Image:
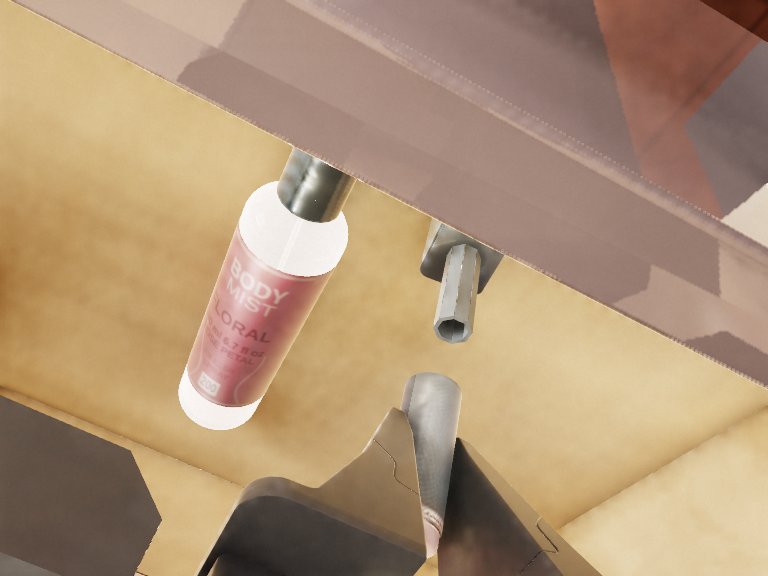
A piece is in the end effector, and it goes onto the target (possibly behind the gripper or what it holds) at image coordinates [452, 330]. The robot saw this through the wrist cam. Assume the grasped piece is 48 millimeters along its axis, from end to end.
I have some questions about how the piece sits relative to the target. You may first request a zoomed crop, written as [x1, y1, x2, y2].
[320, 250, 550, 480]
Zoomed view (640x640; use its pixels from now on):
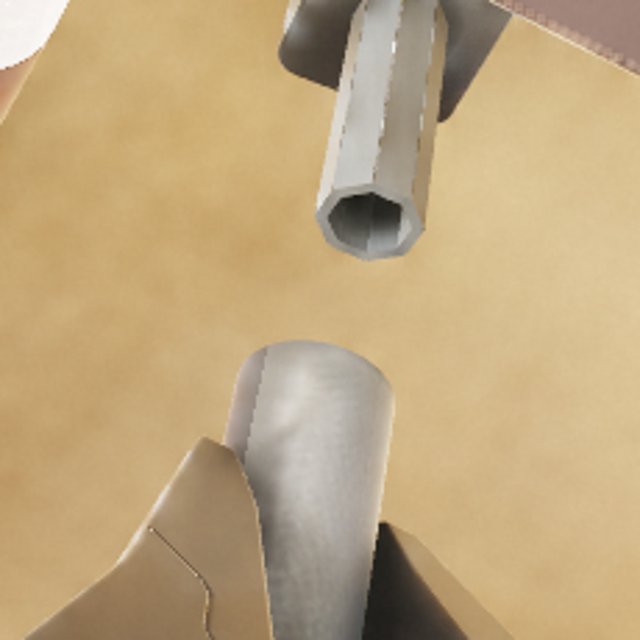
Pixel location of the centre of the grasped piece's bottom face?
(315, 393)
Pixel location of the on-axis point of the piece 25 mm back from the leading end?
(278, 597)
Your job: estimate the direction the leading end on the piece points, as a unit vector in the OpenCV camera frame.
[0.20, -0.65, 0.73]
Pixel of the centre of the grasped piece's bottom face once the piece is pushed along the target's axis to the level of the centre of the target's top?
(343, 228)
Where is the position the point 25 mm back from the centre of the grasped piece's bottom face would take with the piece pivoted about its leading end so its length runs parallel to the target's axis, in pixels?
(280, 596)
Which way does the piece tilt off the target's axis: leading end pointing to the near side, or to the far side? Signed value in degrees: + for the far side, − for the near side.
-1
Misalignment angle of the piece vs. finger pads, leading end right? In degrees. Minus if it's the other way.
0
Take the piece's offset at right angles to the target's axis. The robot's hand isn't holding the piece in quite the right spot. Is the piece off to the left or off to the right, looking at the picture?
It's off to the left.
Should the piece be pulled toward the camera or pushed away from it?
pulled
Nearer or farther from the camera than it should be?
farther
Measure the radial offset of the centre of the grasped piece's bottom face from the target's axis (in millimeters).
3.3 mm
